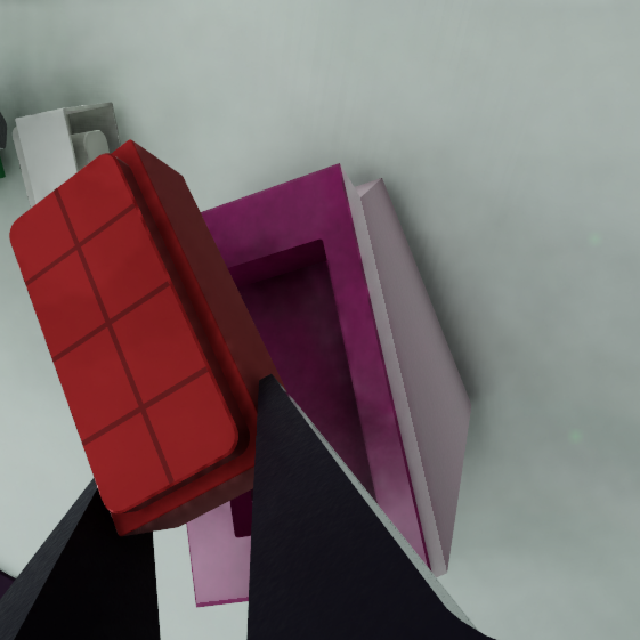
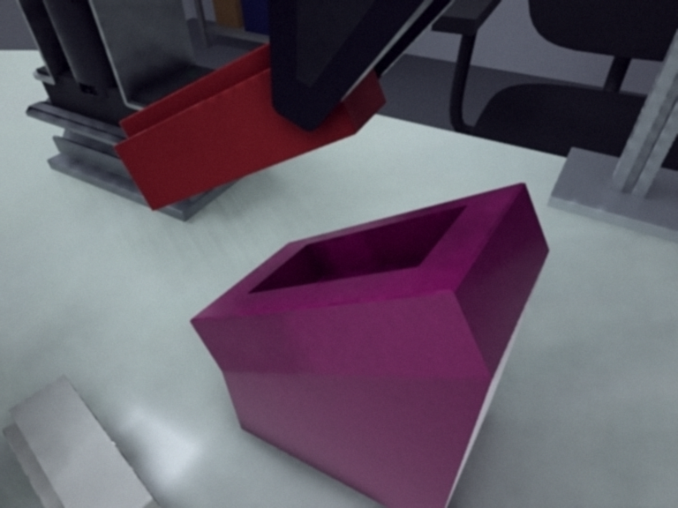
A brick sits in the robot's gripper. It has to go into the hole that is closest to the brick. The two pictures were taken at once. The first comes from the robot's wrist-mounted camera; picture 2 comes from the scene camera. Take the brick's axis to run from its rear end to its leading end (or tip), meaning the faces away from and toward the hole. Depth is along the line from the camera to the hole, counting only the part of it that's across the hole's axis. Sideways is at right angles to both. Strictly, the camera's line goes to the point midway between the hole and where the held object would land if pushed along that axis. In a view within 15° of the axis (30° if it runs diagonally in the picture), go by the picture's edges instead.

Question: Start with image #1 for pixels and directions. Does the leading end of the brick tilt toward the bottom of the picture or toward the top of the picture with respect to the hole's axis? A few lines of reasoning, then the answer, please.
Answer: Leading end at [178, 343]
20 mm back along its center line: [122, 327]
If it were straight, that would be at [125, 317]
The difference has a component of 10.3 px toward the bottom of the picture
At about 5.78 px/mm, that's 10.3 / 5.78 = 1.8 mm
Its rear end leans asin(1.8 / 20) = 5° that way, so its leading end points toward the top of the picture
Answer: up

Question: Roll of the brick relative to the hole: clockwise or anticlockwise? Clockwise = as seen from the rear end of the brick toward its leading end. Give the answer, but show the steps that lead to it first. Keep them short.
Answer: Across its leading end, its midline runs from [123, 215] to [244, 493]
Matched to the hole, that would run from [155, 198] to [205, 506]
So it's rolled about 15° anticlockwise
Answer: anticlockwise

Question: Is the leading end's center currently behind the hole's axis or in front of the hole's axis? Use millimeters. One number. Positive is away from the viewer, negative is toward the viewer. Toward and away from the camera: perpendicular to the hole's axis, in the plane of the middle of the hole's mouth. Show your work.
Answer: Image #1: leading end at [178, 343], hole at [279, 384]
Image #2: leading end at [268, 157], hole at [349, 252]
Let g be the gap along the axis, d the offset away from image #1's camera, and s the offset downward in image #1
s ≈ 2.0 mm
In image #1 it looks 21.3 mm out along the axis: 0.38 g + 0.93 d - 0.01 s = 21.3
In image #2 it looks 33.0 mm out along the axis: 0.96 g - 0.04 d - 0.28 s = 33.0
Solving: g = 35.3 mm, d = 8.5 mm
Answer: 8.5

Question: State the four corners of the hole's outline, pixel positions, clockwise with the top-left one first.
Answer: [198, 277], [322, 238], [379, 515], [235, 538]

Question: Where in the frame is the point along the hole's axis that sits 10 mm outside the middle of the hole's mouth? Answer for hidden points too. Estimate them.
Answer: [264, 376]

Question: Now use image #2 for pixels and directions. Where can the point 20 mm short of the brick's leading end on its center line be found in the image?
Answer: [232, 85]

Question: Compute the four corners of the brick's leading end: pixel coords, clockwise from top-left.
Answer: [151, 211], [211, 172], [387, 101], [356, 134]

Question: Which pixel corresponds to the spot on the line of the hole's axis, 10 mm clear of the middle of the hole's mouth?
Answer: [334, 223]

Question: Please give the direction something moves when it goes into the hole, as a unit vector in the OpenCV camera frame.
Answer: [0.43, 0.86, 0.28]

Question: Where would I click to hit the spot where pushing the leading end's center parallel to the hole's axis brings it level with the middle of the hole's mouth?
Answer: [325, 267]

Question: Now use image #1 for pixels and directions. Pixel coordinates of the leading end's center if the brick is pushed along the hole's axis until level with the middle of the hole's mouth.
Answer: [246, 376]
